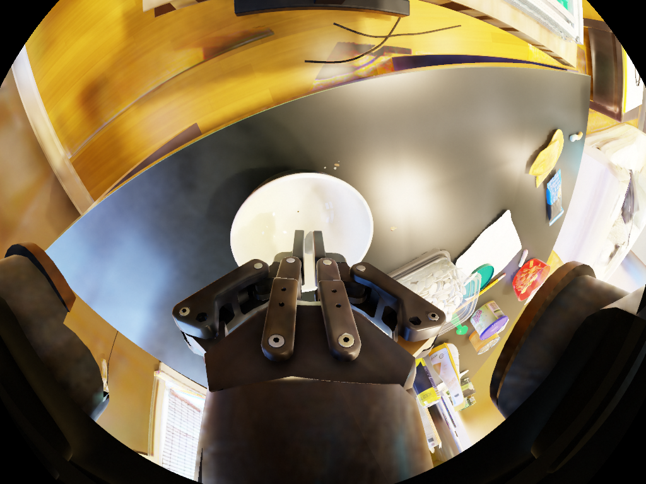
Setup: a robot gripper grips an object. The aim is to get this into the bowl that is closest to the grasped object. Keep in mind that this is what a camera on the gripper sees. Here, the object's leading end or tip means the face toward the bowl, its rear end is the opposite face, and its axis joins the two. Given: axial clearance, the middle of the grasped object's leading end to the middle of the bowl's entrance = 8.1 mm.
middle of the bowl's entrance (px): (304, 243)
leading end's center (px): (310, 241)
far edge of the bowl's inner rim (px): (317, 288)
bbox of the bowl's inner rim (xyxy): [233, 178, 370, 291]
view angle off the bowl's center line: 38 degrees
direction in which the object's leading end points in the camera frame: [-0.13, -0.54, 0.83]
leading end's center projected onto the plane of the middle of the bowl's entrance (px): (308, 235)
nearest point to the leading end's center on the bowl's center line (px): (306, 250)

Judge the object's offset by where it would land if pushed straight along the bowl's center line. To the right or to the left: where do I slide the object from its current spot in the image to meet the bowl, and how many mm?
To the left, 4.9 mm

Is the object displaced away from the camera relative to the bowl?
No

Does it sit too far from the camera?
No.

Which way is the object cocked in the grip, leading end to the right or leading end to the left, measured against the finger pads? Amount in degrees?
Unclear from this view: probably between 40 degrees left and 24 degrees right. A closer look or another angle would help.
